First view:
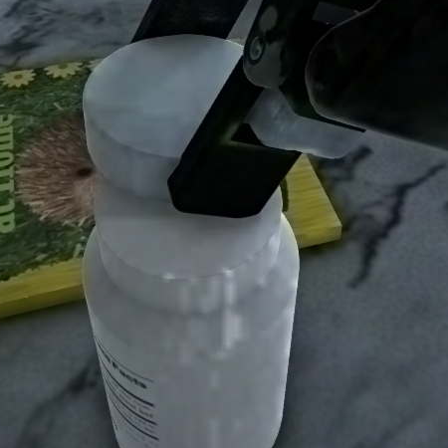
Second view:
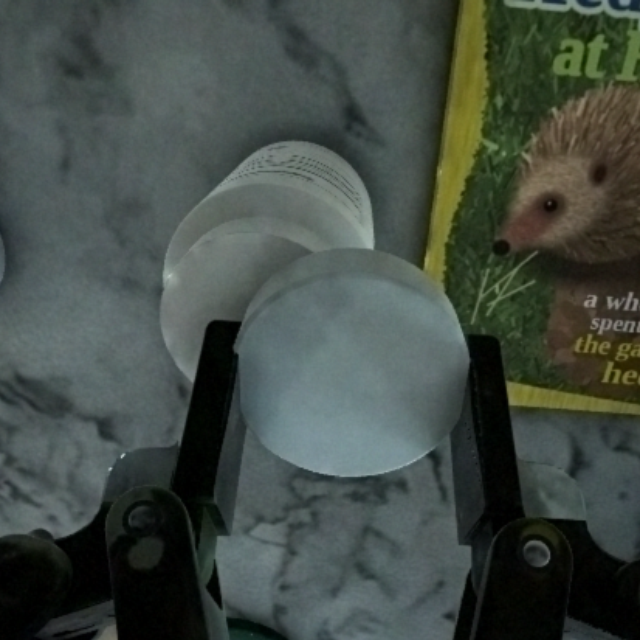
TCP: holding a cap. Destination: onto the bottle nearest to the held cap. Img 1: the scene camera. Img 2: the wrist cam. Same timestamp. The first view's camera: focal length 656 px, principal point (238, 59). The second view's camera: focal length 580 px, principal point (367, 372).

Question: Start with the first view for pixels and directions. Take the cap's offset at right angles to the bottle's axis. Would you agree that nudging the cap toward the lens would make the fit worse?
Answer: No
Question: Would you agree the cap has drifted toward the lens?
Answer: No
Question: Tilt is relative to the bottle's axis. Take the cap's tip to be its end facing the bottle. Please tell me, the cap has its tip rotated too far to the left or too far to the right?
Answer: Too far to the left.
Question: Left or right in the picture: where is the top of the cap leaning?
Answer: Right
